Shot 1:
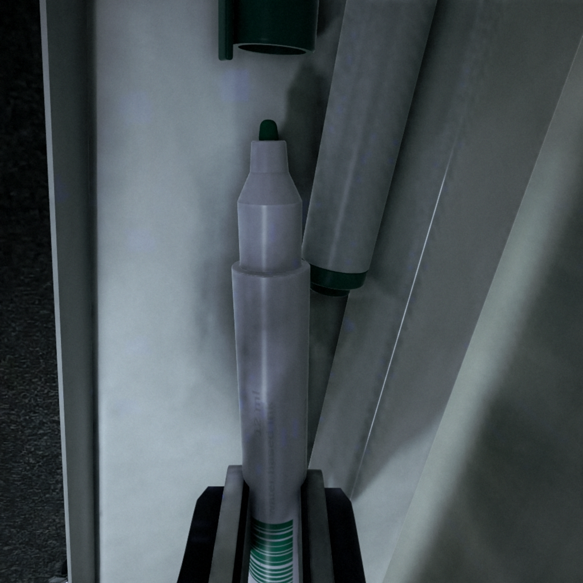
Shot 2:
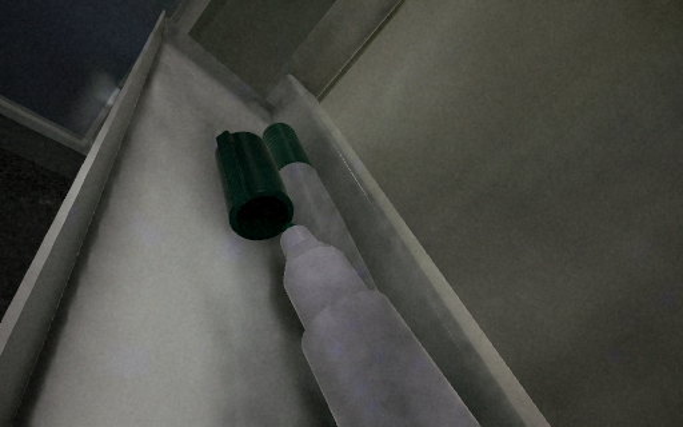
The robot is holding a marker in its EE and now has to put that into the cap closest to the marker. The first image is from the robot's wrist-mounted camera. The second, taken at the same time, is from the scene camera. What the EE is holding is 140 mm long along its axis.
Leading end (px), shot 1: (268, 119)
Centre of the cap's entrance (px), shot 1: (272, 49)
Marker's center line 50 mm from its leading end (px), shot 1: (272, 345)
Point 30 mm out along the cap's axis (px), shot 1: (266, 197)
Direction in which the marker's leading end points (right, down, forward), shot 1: [0.00, -0.95, -0.32]
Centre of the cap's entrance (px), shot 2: (263, 217)
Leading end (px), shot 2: (288, 226)
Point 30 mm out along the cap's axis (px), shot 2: (292, 305)
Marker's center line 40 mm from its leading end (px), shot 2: (374, 373)
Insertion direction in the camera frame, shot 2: [-0.35, -0.61, 0.70]
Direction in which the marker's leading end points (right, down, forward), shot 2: [-0.45, -0.56, 0.70]
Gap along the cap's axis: 13 mm
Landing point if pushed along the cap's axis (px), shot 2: (275, 194)
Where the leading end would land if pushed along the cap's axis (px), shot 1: (271, 44)
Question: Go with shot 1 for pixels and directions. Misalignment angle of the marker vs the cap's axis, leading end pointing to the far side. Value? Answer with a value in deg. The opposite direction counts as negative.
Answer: 5
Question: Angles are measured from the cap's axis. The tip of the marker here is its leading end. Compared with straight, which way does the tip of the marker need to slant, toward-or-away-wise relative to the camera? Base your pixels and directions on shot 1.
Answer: Toward the camera
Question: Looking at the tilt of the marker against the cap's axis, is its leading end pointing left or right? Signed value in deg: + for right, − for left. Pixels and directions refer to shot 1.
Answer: -4
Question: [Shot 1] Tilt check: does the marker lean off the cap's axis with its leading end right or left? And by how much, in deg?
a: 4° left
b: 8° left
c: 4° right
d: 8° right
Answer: a
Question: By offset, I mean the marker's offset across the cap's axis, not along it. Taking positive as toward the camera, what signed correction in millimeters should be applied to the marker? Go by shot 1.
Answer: -8 mm
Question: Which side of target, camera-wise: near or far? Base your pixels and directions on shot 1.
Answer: Near.
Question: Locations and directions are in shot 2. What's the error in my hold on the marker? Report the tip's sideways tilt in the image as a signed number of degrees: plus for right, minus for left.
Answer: -6°
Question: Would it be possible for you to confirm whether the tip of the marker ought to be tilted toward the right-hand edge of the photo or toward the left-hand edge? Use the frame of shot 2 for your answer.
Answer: It ought to be tilted toward the right-hand edge.
